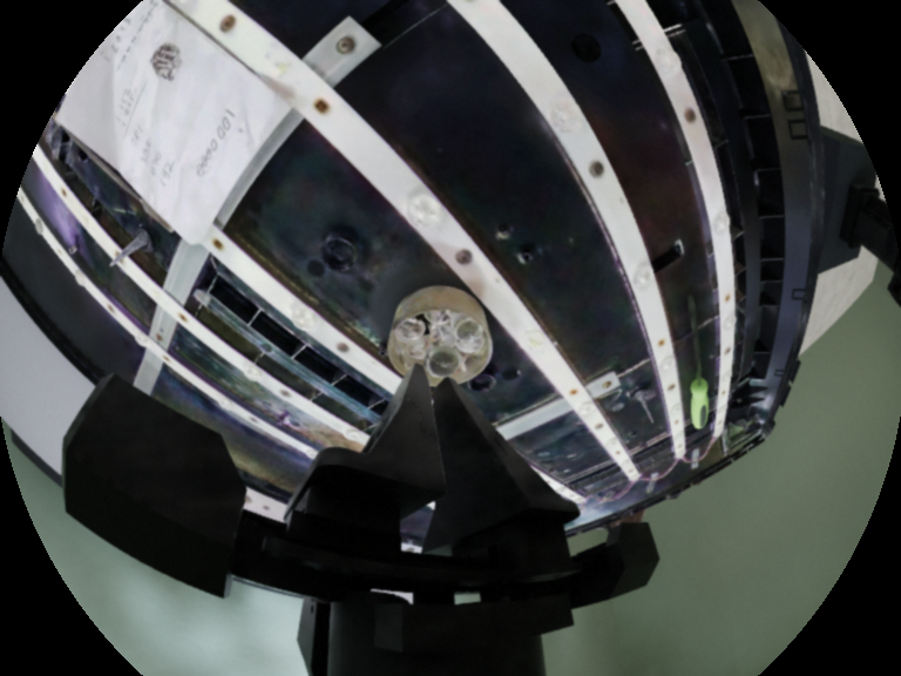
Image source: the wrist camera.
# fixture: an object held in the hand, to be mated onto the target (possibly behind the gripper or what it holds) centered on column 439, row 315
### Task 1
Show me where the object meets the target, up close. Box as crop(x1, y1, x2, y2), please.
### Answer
crop(390, 290, 510, 410)
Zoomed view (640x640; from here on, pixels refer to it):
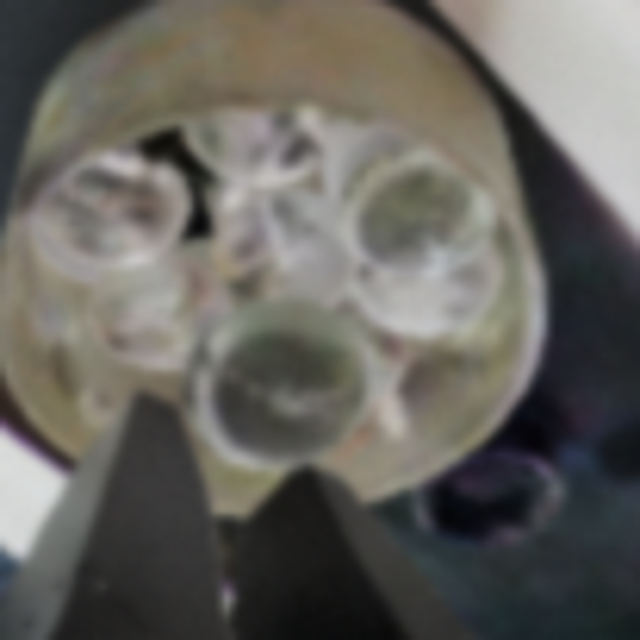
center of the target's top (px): [263, 138]
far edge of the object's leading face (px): [280, 458]
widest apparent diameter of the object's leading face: 195 px
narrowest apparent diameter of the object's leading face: 161 px
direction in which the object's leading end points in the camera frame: [-0.17, -0.48, 0.86]
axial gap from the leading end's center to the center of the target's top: 32 mm
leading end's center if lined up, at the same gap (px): [265, 378]

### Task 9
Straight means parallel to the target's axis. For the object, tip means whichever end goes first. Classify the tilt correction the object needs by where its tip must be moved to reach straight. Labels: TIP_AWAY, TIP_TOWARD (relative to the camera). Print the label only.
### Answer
TIP_TOWARD

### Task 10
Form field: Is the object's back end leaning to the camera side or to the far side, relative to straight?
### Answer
The back end leans 12° to the camera side.

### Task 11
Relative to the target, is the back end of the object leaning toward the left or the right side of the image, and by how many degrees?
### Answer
Toward the right side, 8 degrees
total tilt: 14°
